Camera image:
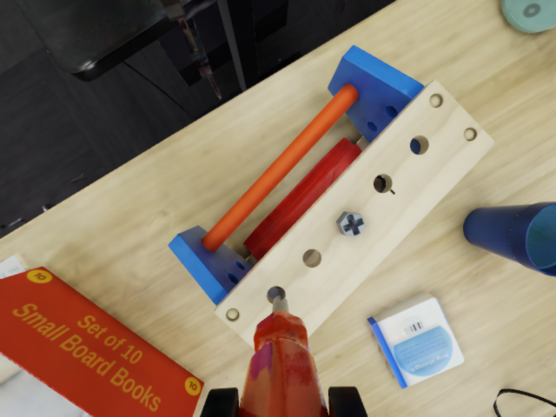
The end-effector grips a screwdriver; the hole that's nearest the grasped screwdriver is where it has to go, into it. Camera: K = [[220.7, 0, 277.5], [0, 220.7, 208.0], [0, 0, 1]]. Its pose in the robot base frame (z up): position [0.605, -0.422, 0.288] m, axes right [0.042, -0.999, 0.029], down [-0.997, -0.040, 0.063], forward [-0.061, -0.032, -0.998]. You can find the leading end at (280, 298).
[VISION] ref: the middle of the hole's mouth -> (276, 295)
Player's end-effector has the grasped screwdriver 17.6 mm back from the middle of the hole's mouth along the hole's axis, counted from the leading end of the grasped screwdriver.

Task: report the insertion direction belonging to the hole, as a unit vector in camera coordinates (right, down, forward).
[-0.03, -0.06, 1.00]

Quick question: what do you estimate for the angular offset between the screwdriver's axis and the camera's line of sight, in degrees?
19 degrees

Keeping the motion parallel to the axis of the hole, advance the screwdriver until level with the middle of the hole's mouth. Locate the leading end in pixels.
(279, 287)

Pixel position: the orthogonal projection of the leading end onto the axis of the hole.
(276, 306)

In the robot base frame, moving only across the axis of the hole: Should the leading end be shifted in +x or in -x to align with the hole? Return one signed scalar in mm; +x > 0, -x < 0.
-6.2

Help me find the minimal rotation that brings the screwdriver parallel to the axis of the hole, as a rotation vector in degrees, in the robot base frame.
[2, -7, 0]

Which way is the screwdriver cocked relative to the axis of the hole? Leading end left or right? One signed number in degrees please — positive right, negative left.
1

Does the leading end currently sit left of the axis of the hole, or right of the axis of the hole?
Right

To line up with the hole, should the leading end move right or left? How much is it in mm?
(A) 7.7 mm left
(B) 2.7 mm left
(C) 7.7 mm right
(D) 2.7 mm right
B

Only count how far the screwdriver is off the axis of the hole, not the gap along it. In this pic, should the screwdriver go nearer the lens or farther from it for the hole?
Farther

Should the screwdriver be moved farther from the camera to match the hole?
Yes

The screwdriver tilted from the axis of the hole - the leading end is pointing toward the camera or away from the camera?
Away

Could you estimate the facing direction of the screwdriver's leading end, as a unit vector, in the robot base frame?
[-0.12, -0.03, -0.99]

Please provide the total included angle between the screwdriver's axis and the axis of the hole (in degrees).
7 degrees
